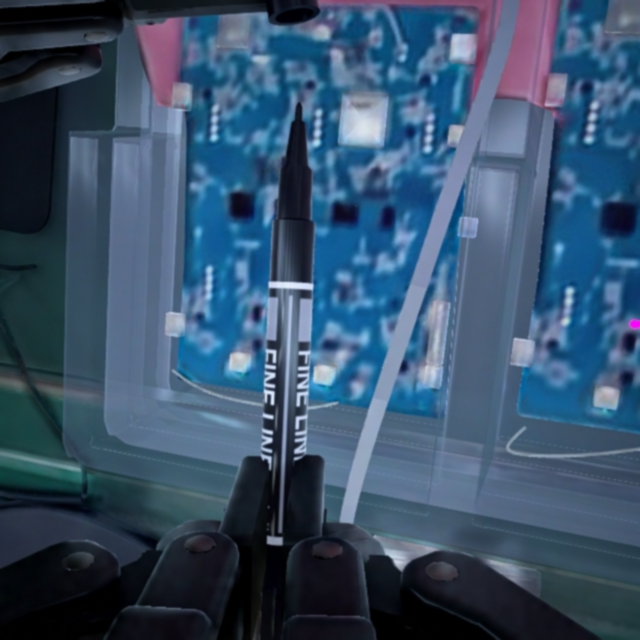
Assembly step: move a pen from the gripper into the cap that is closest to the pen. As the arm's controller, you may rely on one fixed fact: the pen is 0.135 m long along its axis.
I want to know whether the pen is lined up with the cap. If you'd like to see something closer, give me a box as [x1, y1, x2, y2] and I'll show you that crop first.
[100, 0, 450, 350]
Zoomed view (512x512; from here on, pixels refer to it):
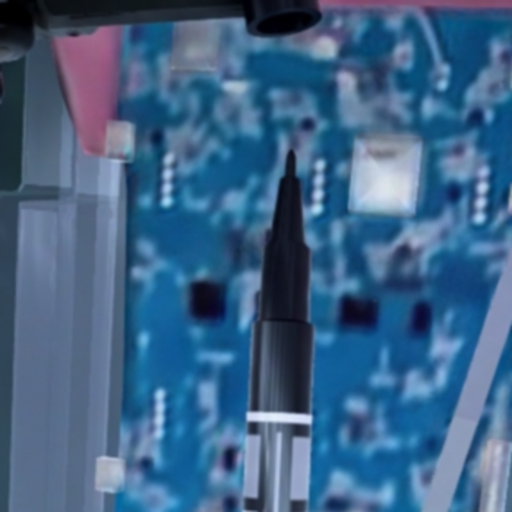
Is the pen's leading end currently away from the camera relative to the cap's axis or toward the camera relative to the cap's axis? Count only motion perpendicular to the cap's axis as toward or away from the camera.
away
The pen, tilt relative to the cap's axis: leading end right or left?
right
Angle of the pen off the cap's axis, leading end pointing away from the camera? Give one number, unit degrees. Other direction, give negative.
3.8
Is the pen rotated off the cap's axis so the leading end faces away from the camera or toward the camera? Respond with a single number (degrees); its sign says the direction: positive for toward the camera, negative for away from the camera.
-3.8
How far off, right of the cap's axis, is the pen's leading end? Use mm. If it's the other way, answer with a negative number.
-1.9
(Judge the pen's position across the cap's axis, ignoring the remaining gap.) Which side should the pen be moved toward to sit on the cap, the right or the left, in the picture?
right
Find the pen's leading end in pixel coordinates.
(291,149)
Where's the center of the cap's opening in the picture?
(284,22)
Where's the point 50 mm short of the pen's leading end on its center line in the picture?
(276,479)
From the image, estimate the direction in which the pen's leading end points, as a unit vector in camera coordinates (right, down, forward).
[0.05, -1.00, -0.02]
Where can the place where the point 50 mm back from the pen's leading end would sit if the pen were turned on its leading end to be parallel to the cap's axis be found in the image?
(344,474)
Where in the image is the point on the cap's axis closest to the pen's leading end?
(302,134)
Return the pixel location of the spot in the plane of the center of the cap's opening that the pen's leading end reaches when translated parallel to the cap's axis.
(274,44)
